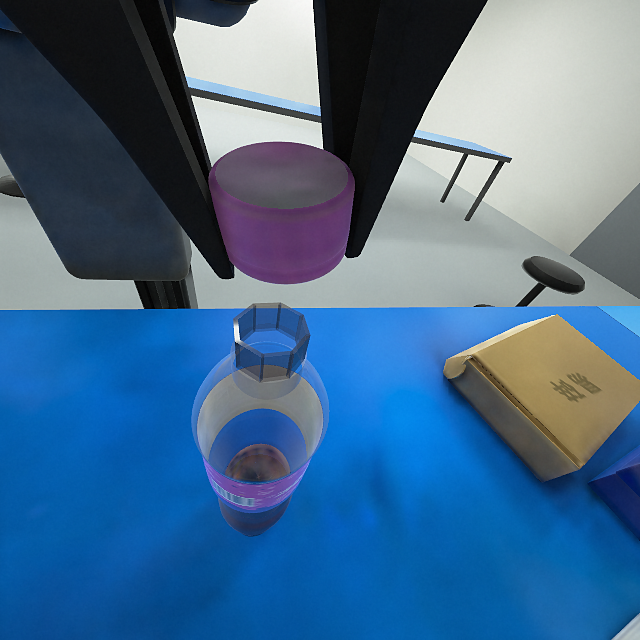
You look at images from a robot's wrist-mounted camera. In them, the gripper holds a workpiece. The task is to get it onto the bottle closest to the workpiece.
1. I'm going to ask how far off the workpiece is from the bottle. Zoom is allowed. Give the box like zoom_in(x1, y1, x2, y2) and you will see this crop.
zoom_in(150, 140, 470, 460)
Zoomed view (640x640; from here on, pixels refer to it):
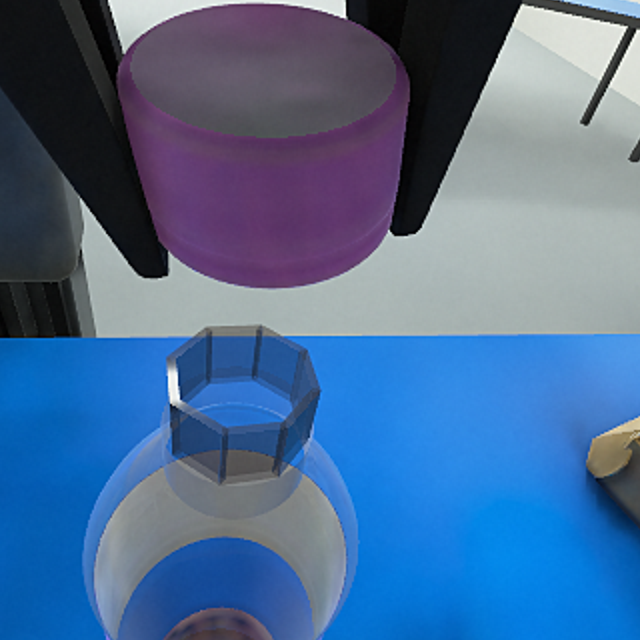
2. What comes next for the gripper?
Swing the workpiece's top 8 degrees right and 11 degrees farther from the camera, pivoting on its leading end. Shift the workpiece 1.5 mm left and 3.3 mm closer to the camera. Then push it straight on.
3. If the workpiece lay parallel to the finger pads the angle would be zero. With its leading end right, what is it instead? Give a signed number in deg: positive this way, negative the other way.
-2
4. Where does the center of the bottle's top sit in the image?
[244, 373]
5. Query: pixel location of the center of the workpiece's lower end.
[273, 201]
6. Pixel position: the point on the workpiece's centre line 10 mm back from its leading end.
[270, 127]
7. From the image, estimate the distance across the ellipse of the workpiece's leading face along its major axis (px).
242
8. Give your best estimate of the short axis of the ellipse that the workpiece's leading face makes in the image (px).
158
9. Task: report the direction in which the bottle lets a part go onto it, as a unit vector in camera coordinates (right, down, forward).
[-0.19, 0.70, 0.68]
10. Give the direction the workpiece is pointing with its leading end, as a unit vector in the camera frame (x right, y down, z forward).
[-0.07, 0.57, 0.82]
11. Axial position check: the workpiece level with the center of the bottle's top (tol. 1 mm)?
no
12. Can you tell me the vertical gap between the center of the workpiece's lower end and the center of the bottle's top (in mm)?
28.5
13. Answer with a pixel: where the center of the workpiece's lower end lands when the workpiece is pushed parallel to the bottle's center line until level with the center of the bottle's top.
[255, 360]
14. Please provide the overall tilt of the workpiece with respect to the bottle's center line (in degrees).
13
